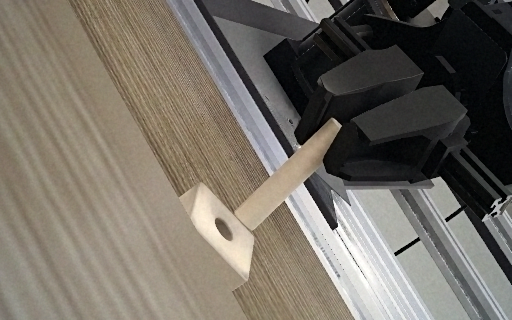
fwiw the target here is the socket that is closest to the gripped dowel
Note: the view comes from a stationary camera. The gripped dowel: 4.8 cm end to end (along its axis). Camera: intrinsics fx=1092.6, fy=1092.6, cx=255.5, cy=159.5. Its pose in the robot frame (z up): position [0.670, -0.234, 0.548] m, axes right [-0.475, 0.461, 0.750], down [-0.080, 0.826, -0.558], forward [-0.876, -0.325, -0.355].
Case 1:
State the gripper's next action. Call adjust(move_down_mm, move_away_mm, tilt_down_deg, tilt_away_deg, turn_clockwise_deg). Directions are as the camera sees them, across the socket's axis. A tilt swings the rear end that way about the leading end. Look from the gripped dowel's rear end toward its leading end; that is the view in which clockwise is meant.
adjust(-1.7, 1.6, 8, -12, 0)
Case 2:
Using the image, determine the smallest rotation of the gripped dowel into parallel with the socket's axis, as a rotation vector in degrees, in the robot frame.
[-11, 9, 0]
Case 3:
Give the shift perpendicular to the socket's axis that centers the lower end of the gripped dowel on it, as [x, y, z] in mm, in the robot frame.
[-1.0, -2.1, 0.0]
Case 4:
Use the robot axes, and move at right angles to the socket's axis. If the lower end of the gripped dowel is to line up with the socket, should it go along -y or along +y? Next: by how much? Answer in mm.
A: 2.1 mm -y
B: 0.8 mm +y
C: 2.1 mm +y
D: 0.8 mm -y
A
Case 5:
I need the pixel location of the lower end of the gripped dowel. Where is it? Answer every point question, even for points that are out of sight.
(242, 221)
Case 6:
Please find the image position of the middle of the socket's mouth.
(224, 228)
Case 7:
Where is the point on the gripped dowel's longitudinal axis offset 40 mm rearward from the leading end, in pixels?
(325, 142)
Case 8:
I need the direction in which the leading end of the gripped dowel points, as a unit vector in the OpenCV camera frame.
[-0.71, 0.69, 0.14]
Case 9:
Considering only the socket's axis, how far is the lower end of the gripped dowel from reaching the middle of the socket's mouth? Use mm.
8.1 mm
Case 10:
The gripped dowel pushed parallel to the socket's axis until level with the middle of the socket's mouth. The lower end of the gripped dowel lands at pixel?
(225, 233)
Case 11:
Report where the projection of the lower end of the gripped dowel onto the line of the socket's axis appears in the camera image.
(241, 216)
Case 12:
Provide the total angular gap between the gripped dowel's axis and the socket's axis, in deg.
14 degrees
